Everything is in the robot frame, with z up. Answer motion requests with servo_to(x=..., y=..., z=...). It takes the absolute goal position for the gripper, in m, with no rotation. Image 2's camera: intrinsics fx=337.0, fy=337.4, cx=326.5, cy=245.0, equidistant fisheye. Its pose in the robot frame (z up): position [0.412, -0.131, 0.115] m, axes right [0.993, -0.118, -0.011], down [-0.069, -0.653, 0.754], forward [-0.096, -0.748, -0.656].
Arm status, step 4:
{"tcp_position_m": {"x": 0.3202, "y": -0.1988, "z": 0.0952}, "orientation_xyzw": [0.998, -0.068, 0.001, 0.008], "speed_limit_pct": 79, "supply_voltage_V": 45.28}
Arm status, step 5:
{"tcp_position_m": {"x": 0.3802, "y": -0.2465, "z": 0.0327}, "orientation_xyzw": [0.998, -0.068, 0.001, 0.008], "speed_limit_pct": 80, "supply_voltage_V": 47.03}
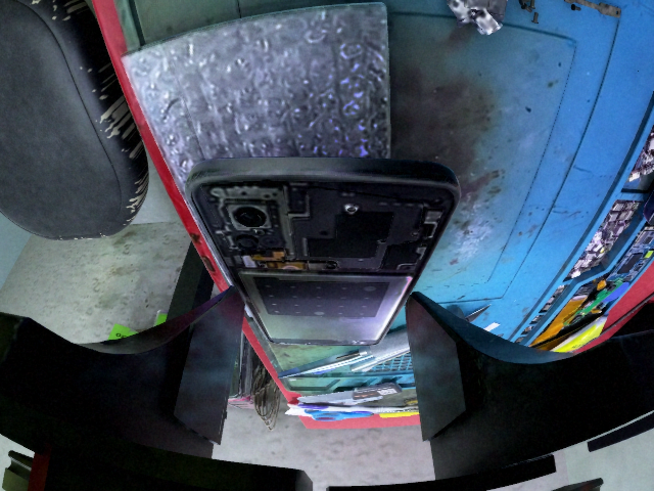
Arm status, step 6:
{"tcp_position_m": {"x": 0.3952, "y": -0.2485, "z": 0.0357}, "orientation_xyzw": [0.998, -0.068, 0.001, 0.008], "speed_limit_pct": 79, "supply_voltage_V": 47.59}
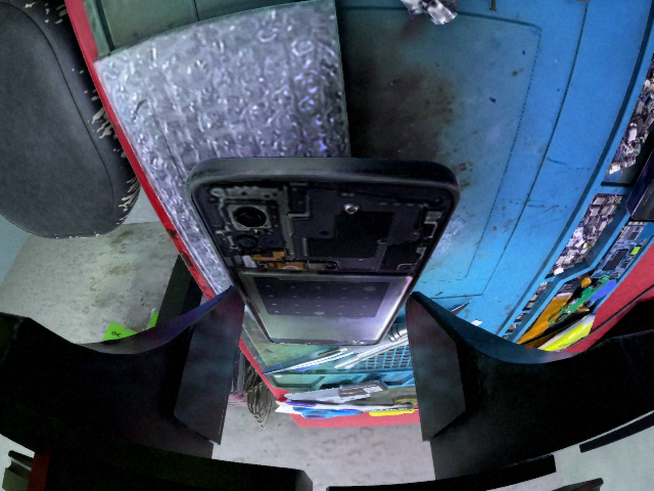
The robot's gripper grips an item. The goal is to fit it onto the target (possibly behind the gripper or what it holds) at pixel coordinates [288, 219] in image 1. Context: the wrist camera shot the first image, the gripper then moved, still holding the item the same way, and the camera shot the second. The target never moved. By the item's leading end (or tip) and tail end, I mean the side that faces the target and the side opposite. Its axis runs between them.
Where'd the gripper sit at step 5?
{"x": 0.3802, "y": -0.2465, "z": 0.0327}

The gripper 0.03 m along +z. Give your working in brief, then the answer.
Now at {"x": 0.3952, "y": -0.2485, "z": 0.0357}
Move by {"x": 0.0000, "y": 0.0000, "z": 0.0300}
x: 0.3952 + 0.0000 = 0.3952
y: -0.2485 + 0.0000 = -0.2485
z: 0.0357 + 0.0300 = 0.0657
So: servo_to(x=0.3952, y=-0.2485, z=0.0657)

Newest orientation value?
[0.998, -0.068, 0.001, 0.008]
